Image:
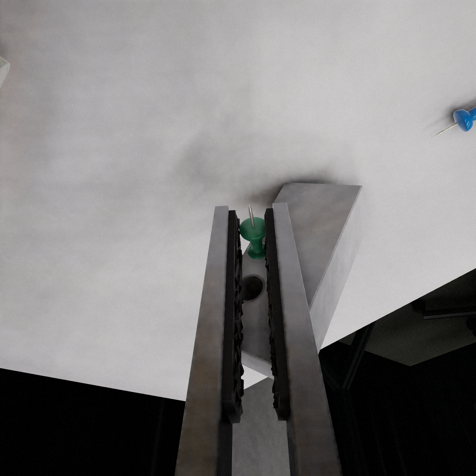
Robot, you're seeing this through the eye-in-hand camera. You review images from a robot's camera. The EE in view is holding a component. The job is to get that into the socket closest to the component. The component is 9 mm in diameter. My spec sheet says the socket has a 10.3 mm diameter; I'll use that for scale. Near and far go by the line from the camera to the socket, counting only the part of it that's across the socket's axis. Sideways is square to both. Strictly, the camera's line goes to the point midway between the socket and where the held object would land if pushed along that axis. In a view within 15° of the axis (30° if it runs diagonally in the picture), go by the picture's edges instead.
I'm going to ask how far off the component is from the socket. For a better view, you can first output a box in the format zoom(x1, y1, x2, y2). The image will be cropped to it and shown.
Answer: zoom(180, 190, 320, 330)
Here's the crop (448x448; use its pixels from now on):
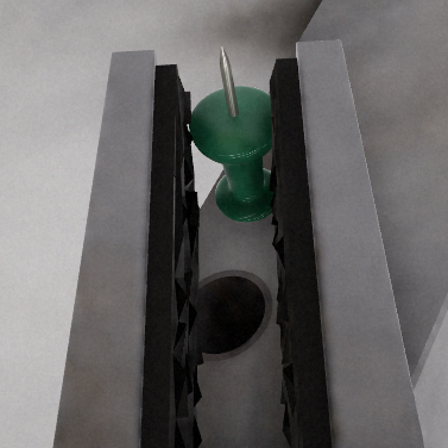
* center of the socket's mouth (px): [222, 314]
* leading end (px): [248, 195]
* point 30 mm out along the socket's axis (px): [107, 148]
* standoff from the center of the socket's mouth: 14.8 mm
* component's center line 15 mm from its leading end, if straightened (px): [193, 100]
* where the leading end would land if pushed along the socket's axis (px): [293, 273]
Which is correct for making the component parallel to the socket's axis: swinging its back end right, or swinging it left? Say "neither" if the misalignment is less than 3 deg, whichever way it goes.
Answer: left
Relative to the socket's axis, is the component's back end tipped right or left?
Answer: right
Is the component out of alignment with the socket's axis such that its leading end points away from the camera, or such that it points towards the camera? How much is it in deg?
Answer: away, 9 deg
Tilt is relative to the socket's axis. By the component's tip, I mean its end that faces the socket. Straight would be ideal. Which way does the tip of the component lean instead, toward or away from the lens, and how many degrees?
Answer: Away from the lens, 9°
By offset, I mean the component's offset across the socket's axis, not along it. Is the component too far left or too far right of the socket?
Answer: right
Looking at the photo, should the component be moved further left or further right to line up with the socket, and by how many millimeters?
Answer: Further left, 9.4 mm
